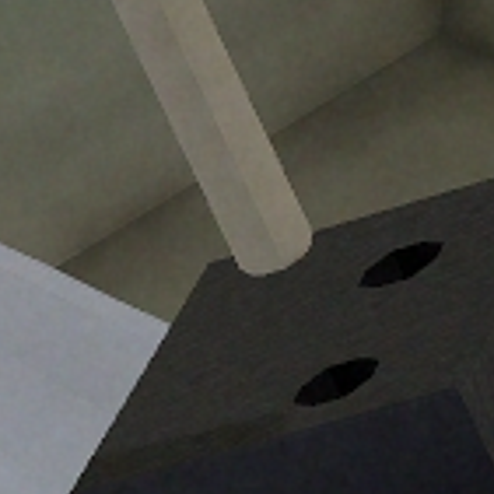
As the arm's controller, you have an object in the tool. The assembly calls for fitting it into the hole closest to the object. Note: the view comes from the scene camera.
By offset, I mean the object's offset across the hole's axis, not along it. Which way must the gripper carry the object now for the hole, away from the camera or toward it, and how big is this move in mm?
Away from the camera, 5.2 mm.
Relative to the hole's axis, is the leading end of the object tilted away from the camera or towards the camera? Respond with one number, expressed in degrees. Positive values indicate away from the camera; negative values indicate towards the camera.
-4.5
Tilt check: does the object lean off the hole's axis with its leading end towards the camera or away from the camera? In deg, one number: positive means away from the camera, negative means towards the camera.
-4.5
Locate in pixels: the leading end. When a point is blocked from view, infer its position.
(281, 261)
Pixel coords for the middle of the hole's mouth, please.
(336, 381)
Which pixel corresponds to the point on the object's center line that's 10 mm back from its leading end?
(228, 150)
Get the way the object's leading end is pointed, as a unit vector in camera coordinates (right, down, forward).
[0.43, 0.87, 0.26]
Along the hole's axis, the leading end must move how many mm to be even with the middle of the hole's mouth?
13.1 mm
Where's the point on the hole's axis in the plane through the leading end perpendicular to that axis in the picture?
(269, 242)
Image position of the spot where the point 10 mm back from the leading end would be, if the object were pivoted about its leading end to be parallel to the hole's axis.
(228, 152)
